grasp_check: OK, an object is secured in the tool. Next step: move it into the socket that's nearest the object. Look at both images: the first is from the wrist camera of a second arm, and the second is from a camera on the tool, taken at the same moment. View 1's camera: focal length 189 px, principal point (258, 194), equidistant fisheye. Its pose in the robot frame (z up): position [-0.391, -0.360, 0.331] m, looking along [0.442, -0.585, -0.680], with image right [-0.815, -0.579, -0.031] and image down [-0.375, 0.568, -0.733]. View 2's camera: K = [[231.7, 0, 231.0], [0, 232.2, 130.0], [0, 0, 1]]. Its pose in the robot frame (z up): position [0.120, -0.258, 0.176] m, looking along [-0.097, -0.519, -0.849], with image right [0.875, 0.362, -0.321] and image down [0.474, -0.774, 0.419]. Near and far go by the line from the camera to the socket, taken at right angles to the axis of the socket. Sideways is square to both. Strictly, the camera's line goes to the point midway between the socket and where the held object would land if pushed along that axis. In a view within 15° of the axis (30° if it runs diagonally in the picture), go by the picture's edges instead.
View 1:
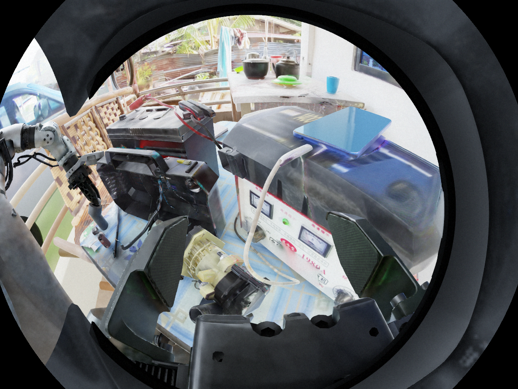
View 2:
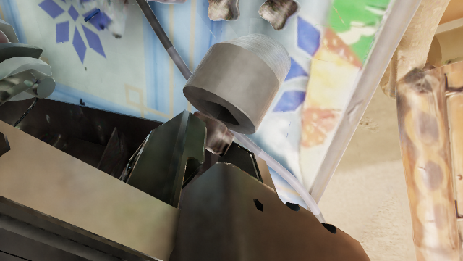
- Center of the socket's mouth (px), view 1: (95, 205)
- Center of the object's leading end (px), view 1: (96, 203)
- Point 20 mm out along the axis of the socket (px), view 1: (96, 197)
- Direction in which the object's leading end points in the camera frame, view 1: [-0.43, 0.90, 0.04]
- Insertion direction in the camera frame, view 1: [-0.38, 0.92, 0.08]
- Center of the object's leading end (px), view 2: (215, 123)
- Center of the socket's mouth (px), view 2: (218, 112)
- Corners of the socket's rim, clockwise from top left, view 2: (194, 97), (224, 105), (242, 127), (213, 118)
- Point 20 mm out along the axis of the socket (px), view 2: (196, 148)
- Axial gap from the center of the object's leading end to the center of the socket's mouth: 5 mm
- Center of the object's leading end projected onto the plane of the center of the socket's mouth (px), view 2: (220, 115)
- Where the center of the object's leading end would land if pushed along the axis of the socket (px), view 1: (96, 205)
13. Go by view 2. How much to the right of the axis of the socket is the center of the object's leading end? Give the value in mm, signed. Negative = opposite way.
2
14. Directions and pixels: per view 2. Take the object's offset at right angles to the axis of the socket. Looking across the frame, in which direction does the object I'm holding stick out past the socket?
To the right.
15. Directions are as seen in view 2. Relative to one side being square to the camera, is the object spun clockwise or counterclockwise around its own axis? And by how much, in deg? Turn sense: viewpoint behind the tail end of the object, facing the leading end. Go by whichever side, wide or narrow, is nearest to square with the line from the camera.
35.6 deg counterclockwise
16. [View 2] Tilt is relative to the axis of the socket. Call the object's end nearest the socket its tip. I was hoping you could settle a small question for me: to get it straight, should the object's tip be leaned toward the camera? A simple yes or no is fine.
No
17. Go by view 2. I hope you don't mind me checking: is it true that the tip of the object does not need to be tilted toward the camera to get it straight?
Yes
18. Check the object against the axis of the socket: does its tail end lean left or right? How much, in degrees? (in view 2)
0.9 deg left
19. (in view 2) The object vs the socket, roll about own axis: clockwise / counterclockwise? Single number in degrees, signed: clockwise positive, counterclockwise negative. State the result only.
6.3
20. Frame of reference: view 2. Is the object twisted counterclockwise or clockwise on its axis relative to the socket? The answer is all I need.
Clockwise
